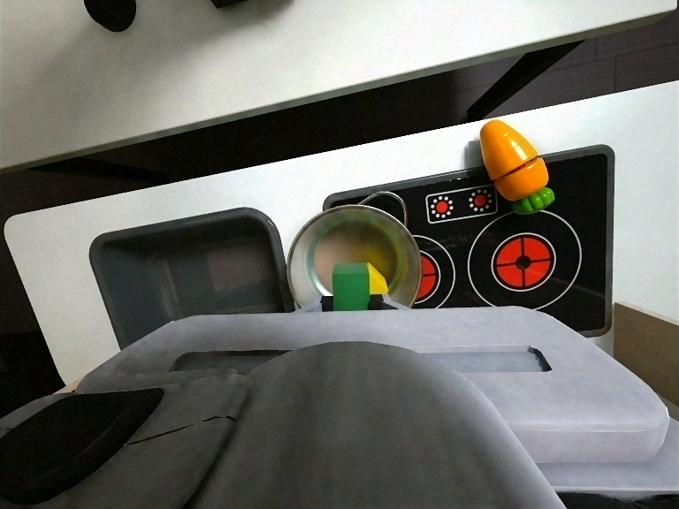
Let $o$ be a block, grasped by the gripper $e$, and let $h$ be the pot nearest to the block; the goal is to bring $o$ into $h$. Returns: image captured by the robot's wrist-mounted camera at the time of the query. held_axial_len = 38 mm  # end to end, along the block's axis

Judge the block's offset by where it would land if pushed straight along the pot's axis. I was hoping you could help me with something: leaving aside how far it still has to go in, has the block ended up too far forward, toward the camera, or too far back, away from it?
back

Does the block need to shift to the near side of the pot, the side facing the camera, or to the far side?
near

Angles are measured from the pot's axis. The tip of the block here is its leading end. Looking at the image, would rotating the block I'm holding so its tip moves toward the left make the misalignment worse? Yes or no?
Yes

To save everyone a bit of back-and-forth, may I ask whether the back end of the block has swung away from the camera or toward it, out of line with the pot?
Toward
